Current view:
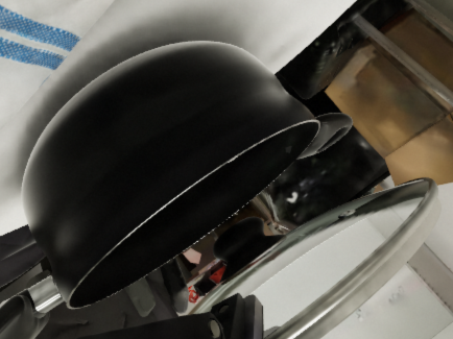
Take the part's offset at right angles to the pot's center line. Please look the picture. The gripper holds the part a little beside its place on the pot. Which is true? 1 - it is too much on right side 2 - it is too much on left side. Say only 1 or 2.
1
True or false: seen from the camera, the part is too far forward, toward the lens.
True
